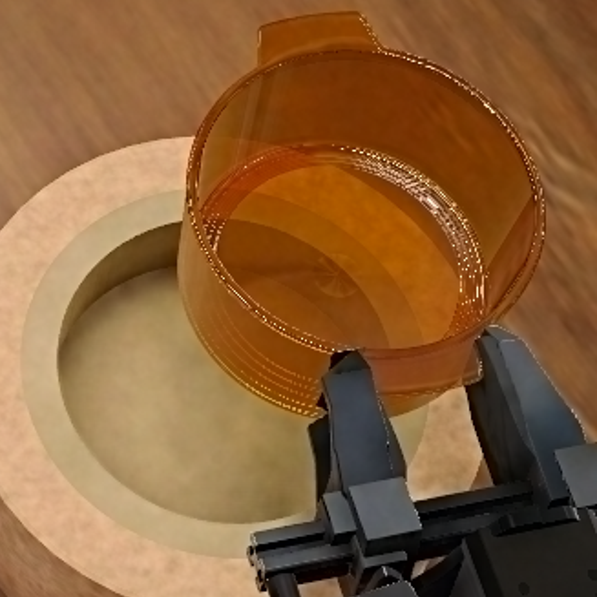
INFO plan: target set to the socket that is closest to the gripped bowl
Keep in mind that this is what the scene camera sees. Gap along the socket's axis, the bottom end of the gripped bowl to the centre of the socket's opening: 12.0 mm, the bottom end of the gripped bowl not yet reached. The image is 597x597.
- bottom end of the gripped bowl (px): (335, 279)
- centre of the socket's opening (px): (226, 366)
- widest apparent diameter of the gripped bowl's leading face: 321 px
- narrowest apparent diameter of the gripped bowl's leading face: 275 px
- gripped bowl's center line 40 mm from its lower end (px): (367, 196)
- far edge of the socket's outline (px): (277, 229)
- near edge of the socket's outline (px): (172, 512)
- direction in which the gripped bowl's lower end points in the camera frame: [-0.11, 0.45, 0.89]
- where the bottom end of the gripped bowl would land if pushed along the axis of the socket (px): (327, 302)
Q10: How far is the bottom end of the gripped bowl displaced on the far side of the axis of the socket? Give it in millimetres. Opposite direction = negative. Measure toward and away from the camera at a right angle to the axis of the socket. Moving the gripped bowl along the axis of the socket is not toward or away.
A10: 26.6
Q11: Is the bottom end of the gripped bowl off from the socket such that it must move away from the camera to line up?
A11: no
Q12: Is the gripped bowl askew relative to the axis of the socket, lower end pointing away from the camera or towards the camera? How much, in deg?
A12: 0 deg
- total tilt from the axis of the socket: 0 deg
